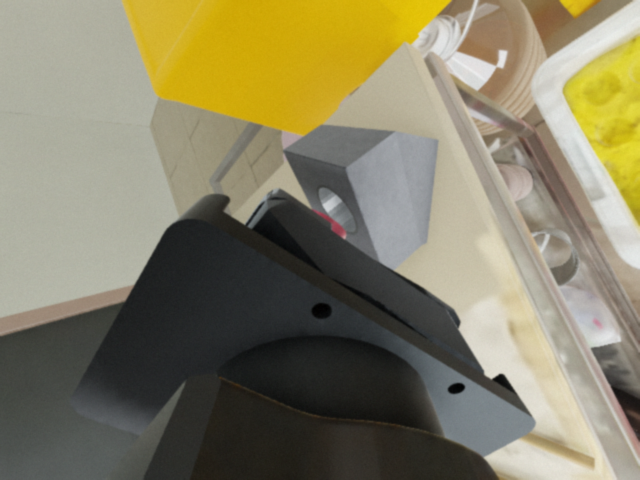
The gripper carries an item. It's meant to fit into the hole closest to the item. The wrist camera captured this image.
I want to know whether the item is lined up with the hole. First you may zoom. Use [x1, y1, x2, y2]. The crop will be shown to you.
[240, 140, 380, 280]
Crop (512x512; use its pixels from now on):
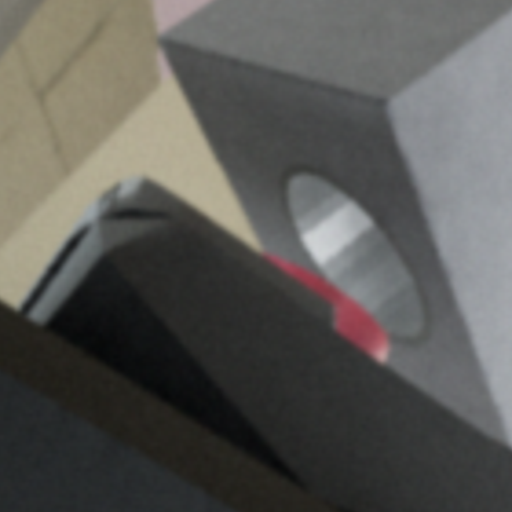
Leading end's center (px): (293, 305)
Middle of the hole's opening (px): (352, 257)
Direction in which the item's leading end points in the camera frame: [0.46, -0.84, 0.28]
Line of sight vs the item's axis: 71°
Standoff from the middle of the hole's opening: 17.6 mm
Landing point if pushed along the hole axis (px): (373, 243)

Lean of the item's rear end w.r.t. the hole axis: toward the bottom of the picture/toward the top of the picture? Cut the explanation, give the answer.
Down

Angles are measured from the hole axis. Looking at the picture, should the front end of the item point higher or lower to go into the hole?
lower

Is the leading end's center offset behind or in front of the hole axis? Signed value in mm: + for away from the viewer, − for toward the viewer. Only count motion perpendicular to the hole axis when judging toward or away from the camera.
-12.0

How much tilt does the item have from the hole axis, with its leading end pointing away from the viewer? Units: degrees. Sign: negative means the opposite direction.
4
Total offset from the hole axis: 12.0 mm
